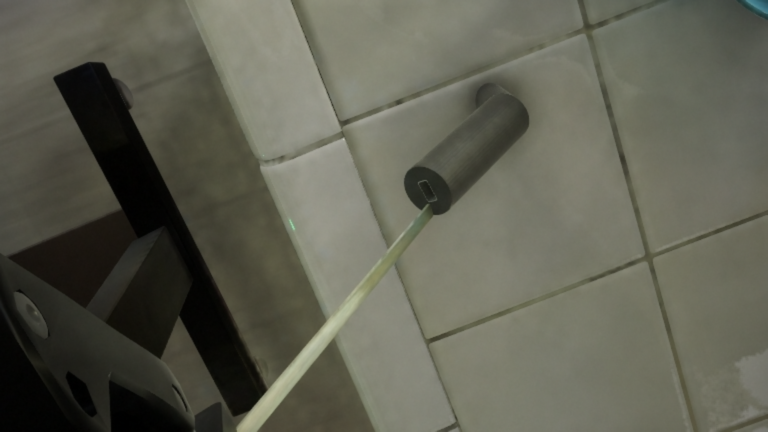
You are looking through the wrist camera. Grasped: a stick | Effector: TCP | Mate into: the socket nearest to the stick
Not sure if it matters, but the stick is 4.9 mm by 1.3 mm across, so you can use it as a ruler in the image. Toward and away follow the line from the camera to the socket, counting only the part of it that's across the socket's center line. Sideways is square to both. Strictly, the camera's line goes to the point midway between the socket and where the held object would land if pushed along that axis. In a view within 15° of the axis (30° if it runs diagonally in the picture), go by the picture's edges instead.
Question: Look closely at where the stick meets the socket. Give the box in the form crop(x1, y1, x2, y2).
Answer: crop(340, 140, 450, 250)
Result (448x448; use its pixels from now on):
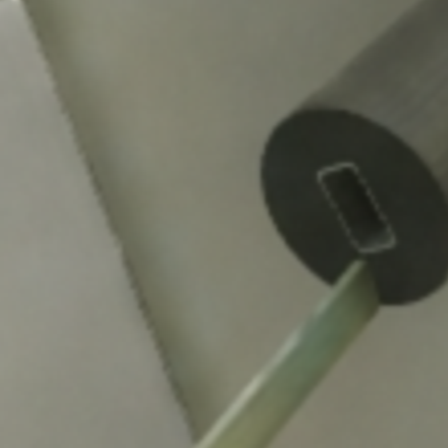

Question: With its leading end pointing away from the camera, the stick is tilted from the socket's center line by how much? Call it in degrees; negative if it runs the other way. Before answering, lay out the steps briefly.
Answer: If it were straight, the stick would be seen about 47° from end-on
It's seen about 34° from end-on
Its tail end leans 47 - 34 = 13° toward the camera, so its leading end points away from the camera
=> 13

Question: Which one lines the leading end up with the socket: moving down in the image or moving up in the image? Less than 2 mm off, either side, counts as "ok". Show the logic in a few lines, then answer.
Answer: Leading end at (367,284), socket at (356,208)
Gap along the axis ≈ 1.4 mm
Pushed straight in, it lands at (376,276)
Its miss has a component of 62.8 px down in the image
Scale that way ≈ 11.56 px/mm
Offset = 62.8 / 11.56 = 5.4 mm
=> Up

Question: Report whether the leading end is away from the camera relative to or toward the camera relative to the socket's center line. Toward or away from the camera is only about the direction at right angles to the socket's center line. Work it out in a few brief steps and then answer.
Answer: Leading end at (367,284), socket at (356,208)
Gap along the axis ≈ 1.4 mm
Pushed straight in, it lands at (376,276)
Its miss has a component of 33.2 px away from the camera
Scale that way ≈ 7.99 px/mm
Offset = 33.2 / 7.99 = 4.2 mm
=> Away

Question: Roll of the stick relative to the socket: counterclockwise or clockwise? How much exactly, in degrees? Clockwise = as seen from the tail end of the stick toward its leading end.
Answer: Clockwise, 14°

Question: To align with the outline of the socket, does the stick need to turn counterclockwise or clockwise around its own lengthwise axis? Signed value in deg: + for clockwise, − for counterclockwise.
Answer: -14

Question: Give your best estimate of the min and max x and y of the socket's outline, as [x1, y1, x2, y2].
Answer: [317, 164, 395, 251]

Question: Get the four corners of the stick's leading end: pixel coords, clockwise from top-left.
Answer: (354,259), (367,258), (381,309), (368,310)

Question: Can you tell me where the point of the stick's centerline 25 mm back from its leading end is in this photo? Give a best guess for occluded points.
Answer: (254,419)

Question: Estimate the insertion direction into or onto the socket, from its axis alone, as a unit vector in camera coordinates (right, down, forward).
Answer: [0.56, -0.52, 0.65]

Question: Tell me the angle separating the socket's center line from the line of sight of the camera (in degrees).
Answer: 46°

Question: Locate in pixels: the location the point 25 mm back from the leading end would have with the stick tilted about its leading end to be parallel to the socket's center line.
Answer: (208,441)
